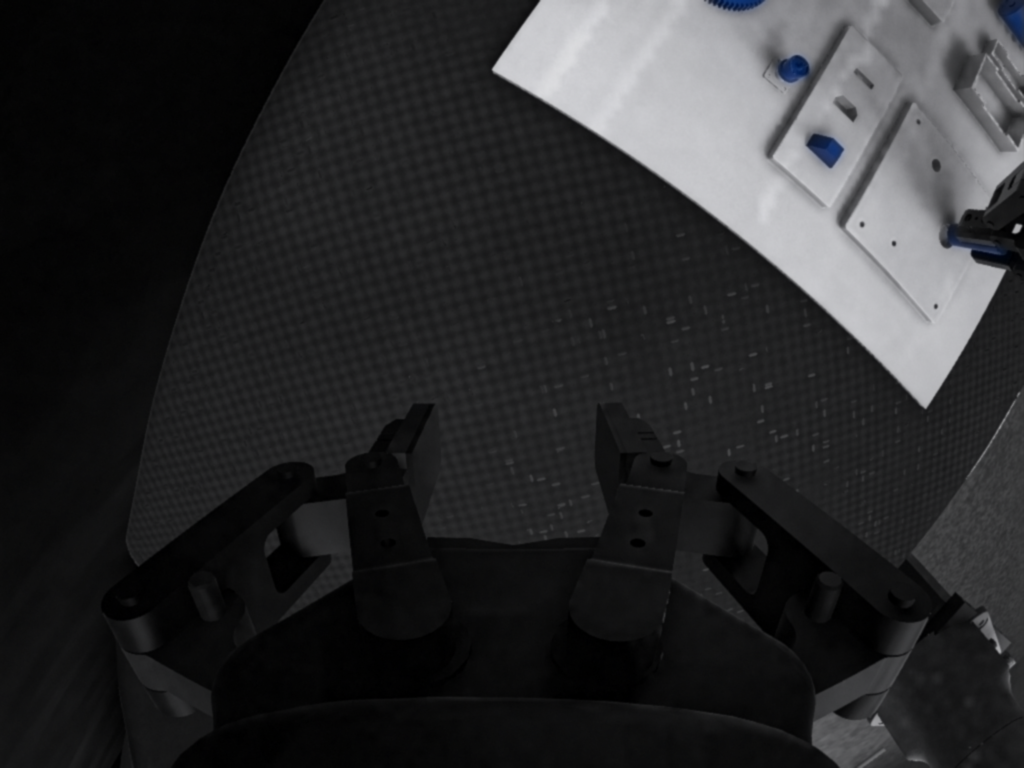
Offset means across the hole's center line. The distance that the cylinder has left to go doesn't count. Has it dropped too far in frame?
No
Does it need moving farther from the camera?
No.
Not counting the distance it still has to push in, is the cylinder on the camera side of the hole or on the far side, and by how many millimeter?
On the far side, 3.5 mm.
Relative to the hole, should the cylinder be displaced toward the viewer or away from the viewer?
Toward the viewer
